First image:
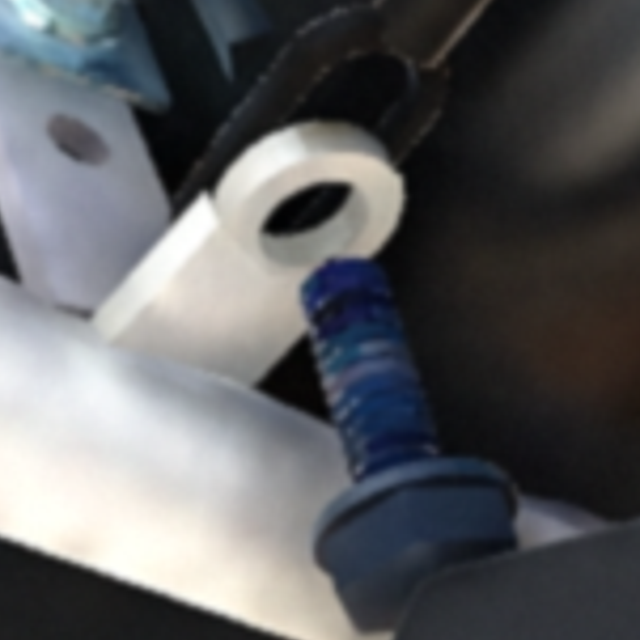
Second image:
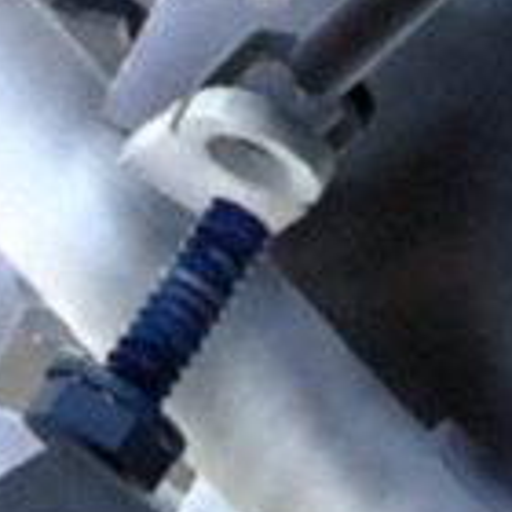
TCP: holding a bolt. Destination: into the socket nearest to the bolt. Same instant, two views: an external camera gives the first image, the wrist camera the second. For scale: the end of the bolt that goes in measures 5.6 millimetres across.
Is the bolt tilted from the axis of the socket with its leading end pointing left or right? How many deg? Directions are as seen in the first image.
right, 8°
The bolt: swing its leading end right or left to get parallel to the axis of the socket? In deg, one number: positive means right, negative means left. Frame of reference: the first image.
-8
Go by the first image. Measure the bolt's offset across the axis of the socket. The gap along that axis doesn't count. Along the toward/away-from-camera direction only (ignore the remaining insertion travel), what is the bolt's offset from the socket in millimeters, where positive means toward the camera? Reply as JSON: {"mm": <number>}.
{"mm": -2}
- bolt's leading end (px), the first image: (343, 288)
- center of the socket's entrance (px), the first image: (315, 225)
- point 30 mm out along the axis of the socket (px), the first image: (519, 628)
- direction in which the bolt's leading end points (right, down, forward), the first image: [-0.23, -0.83, 0.51]
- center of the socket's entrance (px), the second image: (248, 162)
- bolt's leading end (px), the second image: (241, 219)
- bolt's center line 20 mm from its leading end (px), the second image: (98, 437)
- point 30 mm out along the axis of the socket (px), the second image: (75, 508)
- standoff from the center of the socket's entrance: 4 mm
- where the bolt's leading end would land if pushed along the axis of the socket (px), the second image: (261, 179)
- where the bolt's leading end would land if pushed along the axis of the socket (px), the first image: (322, 247)
